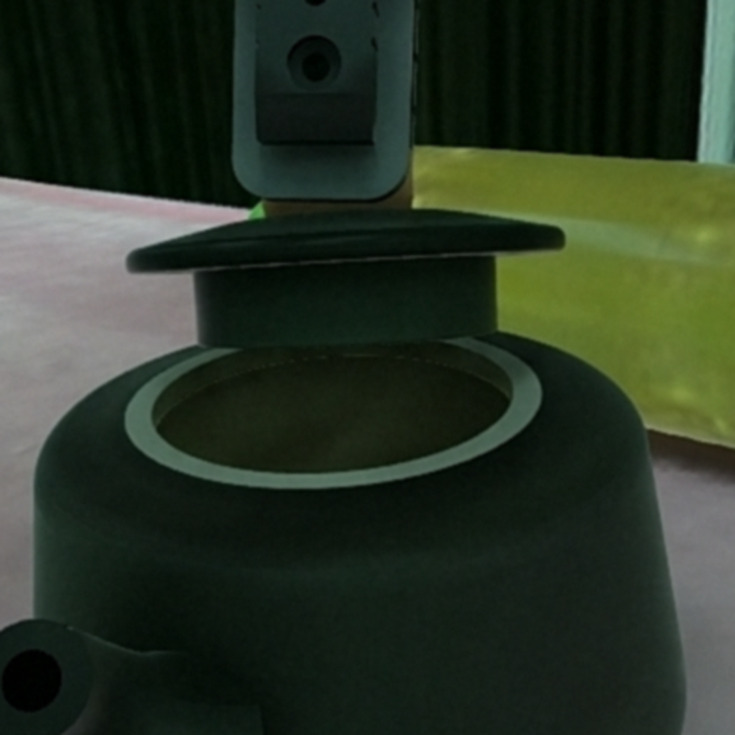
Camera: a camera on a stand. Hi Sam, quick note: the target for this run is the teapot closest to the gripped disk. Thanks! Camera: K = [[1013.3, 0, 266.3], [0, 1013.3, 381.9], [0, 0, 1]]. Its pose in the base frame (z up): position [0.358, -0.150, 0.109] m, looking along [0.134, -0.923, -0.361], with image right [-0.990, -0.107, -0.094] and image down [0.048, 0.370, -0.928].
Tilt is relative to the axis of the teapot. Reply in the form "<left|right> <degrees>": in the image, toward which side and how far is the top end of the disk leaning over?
right 2
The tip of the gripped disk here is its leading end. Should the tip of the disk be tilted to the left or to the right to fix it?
The tip should be tilted to the right.
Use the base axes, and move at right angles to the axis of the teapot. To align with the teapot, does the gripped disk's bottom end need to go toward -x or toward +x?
+x
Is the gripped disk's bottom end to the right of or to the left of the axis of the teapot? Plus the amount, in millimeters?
2.9 mm right
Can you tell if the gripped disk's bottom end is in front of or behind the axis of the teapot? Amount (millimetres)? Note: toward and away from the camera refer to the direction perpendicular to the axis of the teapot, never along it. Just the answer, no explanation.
2.7 mm behind
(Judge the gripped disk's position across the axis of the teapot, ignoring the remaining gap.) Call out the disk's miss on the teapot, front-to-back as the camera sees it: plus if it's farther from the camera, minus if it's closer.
+2.7 mm
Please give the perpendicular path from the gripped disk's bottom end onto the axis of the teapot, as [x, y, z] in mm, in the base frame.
[2.7, 2.9, 0.0]
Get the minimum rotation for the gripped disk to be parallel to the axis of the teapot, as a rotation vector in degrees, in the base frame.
[-16, 0, 0]
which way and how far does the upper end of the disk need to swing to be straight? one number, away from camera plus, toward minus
-16°
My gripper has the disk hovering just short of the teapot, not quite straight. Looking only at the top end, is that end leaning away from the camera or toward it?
Away from the camera.
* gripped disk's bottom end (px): [345, 337]
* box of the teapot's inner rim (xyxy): [151, 332, 512, 472]
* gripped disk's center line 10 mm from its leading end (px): [342, 266]
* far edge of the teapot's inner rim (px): [326, 333]
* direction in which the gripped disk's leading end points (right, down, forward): [0.05, 0.99, 0.10]
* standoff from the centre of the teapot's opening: 7.0 mm
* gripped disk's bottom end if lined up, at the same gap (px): [325, 345]
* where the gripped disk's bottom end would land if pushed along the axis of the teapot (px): [348, 382]
